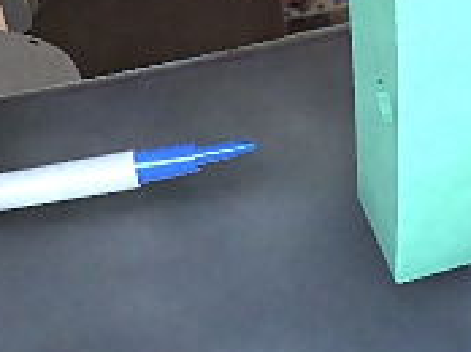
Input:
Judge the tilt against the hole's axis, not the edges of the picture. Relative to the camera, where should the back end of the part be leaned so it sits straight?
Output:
Toward the camera

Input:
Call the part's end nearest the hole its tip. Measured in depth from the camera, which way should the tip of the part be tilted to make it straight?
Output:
Away from the camera

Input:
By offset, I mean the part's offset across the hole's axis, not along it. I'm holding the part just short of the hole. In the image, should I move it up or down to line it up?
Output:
up

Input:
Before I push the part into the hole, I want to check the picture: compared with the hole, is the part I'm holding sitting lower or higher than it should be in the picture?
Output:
lower

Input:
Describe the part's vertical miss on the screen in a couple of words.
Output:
Too far down
